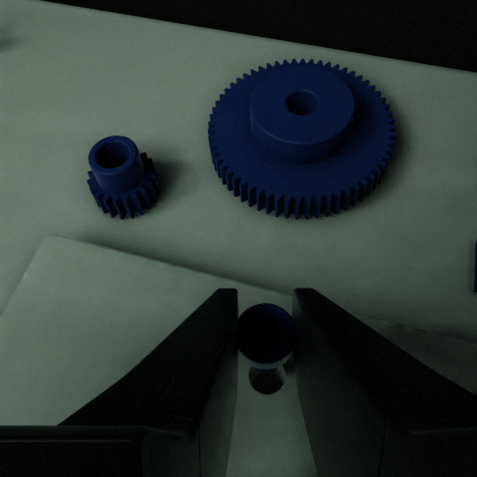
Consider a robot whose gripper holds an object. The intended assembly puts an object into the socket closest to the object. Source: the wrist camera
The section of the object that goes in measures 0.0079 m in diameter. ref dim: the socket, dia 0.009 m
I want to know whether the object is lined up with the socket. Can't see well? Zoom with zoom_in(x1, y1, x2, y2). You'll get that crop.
zoom_in(190, 290, 340, 440)
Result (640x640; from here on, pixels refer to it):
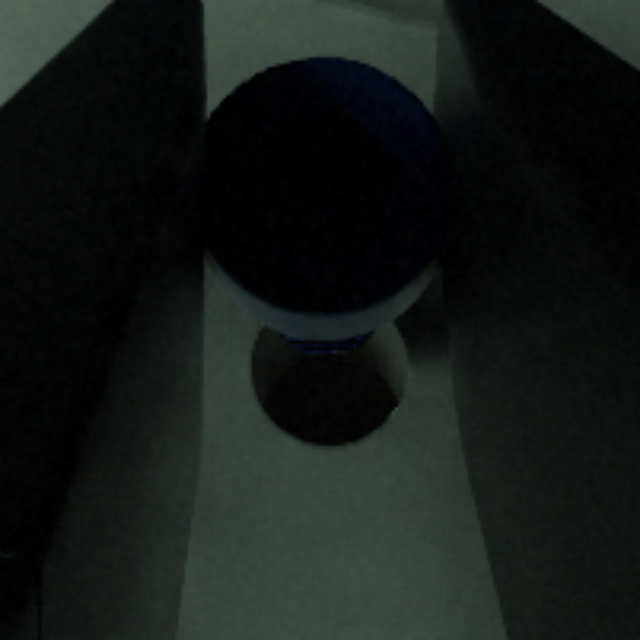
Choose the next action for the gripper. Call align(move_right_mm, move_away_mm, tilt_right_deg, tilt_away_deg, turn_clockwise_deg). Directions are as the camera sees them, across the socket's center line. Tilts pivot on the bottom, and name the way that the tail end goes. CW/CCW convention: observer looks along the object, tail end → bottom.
align(0.1, -3.7, 0, 7, 0)
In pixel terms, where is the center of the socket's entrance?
[329, 366]
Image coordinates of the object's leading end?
[324, 284]
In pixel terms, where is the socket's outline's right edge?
[406, 364]
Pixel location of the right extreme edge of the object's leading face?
[393, 282]
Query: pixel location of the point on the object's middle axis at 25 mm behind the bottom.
[322, 194]
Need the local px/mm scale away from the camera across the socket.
17.0
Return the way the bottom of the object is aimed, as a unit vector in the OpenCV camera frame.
[0.05, 0.38, 0.92]
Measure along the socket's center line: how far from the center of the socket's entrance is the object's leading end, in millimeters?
Unclear when looking along the axis: about 0 to 8 mm. A look from the side would help.
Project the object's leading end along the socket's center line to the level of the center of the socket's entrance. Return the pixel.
[325, 304]
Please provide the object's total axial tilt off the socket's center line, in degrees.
7°
